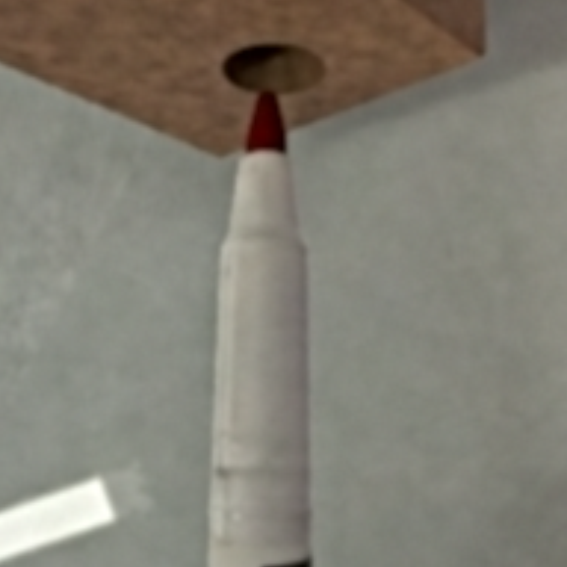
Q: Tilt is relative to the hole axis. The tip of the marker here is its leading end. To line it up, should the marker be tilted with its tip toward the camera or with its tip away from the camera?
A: Tilt it 4° with its tip away from the camera.
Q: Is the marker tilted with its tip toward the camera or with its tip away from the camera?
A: It's tilted 4° with its tip toward the camera.
